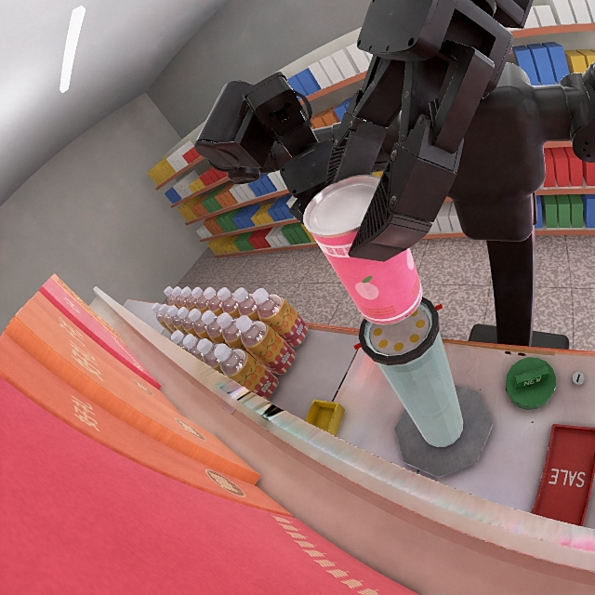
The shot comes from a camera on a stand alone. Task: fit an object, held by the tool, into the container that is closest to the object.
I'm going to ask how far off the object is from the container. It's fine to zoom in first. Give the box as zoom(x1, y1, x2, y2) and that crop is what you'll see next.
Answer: zoom(270, 180, 510, 420)
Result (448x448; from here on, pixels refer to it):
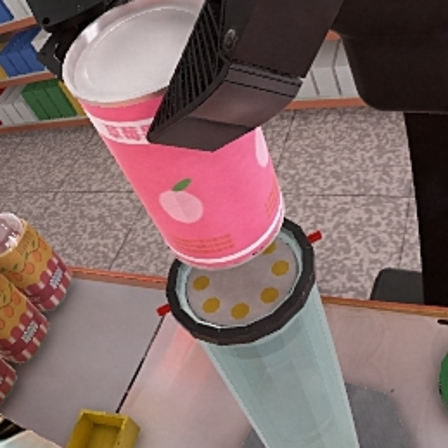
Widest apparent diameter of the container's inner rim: 130 px
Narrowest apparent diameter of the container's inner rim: 98 px
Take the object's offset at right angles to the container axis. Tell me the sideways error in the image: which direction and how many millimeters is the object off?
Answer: Right, 5.1 mm
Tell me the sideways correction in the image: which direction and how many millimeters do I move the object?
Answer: Left, 5.1 mm
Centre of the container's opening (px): (237, 270)
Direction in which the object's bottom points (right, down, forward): [0.47, 0.57, 0.67]
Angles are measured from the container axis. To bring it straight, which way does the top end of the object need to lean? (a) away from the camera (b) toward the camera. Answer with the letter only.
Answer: a
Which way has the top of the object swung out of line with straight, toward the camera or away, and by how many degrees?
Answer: Toward the camera, 8°
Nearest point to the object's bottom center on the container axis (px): (219, 232)
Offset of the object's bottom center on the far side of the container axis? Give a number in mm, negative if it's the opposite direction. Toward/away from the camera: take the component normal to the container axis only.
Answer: 10.2
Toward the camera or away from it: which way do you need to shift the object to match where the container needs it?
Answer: Toward
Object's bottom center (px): (222, 214)
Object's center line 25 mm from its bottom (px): (207, 181)
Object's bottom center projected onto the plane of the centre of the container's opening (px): (240, 252)
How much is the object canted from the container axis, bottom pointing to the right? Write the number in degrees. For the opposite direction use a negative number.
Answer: -1
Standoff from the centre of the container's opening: 28.9 mm
